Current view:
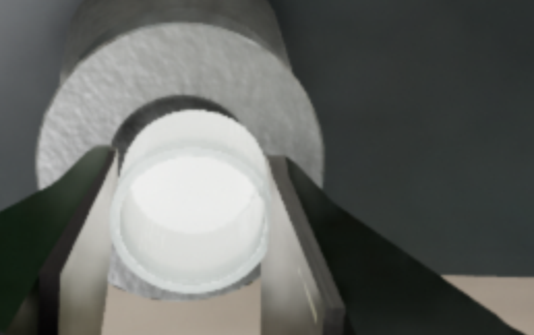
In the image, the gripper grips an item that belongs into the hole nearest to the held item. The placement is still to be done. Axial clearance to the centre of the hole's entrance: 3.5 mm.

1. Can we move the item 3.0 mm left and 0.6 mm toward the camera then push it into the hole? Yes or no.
No. Swing the item's rear end 3° right and 8° toward the camera, pivoting on its leading end. Then make that move, and push it straight in.
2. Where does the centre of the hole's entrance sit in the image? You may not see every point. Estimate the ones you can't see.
(180, 166)
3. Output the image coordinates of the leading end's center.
(194, 172)
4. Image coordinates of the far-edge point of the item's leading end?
(197, 236)
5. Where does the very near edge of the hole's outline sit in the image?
(176, 93)
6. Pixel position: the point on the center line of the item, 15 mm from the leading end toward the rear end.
(192, 206)
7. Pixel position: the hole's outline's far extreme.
(184, 236)
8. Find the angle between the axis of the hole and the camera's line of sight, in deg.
18
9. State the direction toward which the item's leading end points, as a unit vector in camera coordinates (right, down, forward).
[0.03, -0.27, 0.96]
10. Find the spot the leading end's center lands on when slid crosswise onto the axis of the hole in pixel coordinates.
(180, 170)
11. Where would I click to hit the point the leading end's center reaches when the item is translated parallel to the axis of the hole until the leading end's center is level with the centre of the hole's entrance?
(193, 168)
